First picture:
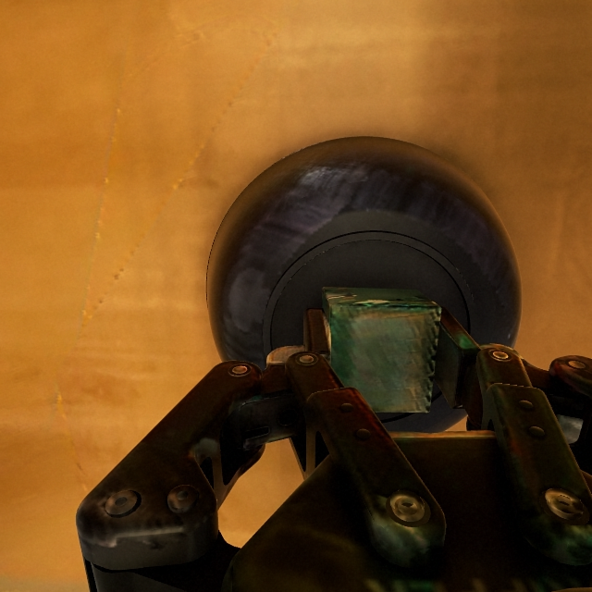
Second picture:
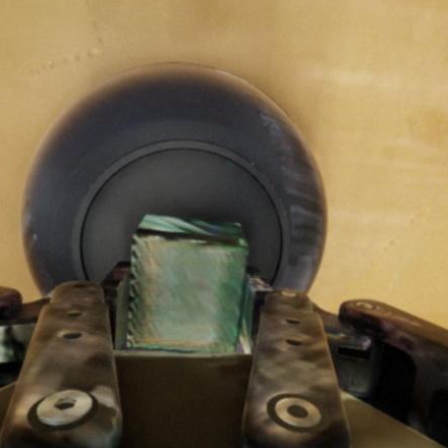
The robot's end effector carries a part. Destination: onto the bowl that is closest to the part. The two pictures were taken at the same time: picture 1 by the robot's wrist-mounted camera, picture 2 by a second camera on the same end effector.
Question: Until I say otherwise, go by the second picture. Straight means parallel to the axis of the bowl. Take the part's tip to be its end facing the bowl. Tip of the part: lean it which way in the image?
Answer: Left

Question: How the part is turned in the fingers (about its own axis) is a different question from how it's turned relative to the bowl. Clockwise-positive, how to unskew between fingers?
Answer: -1.7°

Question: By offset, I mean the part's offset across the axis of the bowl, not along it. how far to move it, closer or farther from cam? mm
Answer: closer, 4.8 mm

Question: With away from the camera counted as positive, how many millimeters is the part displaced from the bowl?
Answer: 4.8 mm
